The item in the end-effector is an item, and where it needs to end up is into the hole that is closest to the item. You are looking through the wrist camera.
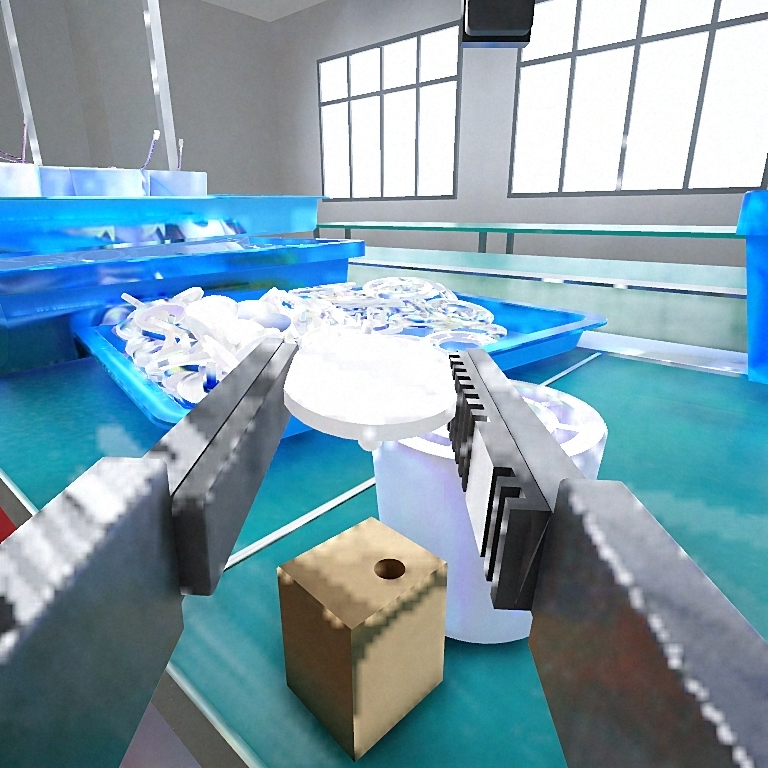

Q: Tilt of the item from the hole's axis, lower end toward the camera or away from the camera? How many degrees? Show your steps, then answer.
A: If it were straight, the item would be seen about 64° from end-on
It's seen about 53° from end-on
Its rear end leans 64 - 53 = 11° toward the camera, so its lower end points away from the camera
Answer: Away, 11°
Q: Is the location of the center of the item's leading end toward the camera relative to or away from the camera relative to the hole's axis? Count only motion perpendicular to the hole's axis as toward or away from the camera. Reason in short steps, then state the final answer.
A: Lower end at (370, 446), hole at (389, 568)
Gap along the axis ≈ 27.2 mm
Pushed straight in, it lands at (371, 563)
Its miss has a component of 5.4 px away from the camera
Scale that way ≈ 3.17 px/mm
Offset = 5.4 / 3.17 = 1.7 mm
Answer: Away
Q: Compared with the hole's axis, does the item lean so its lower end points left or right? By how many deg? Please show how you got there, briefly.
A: Lower end at (370, 446)
10 mm back along its center line: (372, 402)
If it were straight, that would be at (369, 397)
The difference has a component of 2.8 px right
At about 5.41 px/mm, that's 2.8 / 5.41 = 0.5 mm
Its rear end leans asin(0.5 / 10) = 3° that way, so its lower end points left
Answer: Left, 3°
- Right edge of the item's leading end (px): (382, 446)
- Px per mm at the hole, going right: 4.8
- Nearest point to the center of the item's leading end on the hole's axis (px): (389, 449)
